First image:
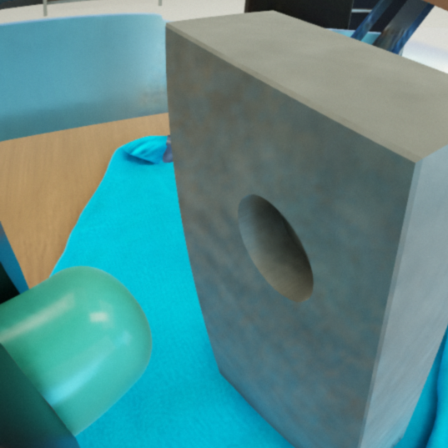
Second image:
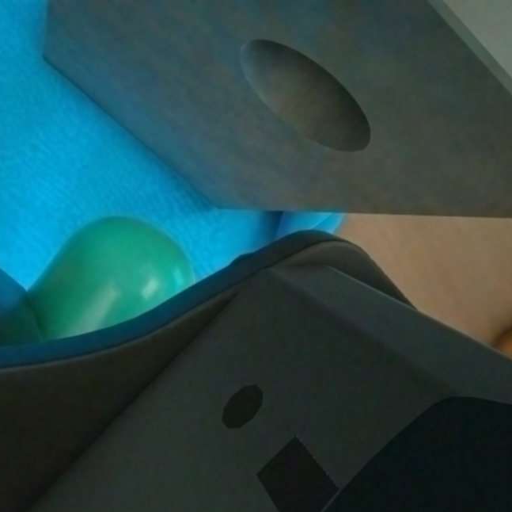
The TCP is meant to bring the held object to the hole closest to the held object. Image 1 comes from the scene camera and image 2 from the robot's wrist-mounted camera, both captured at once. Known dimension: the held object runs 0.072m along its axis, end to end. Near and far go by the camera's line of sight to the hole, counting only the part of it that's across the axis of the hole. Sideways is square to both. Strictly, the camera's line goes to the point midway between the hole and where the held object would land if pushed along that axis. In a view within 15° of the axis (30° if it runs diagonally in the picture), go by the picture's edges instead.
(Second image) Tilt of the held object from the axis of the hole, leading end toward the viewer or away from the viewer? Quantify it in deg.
4° toward
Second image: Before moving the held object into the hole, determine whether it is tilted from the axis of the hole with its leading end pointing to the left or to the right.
Right
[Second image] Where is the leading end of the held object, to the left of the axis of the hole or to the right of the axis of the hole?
Left
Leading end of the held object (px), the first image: [142, 309]
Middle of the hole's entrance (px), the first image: [272, 250]
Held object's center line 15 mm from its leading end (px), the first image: [71, 342]
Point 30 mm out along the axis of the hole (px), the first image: [139, 320]
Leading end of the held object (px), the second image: [174, 240]
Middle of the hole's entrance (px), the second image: [302, 99]
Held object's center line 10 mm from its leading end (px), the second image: [127, 287]
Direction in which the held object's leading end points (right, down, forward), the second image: [0.72, -0.69, -0.10]
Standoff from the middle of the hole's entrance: 28.3 mm
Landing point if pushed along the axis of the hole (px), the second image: [290, 89]
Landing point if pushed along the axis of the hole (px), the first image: [265, 245]
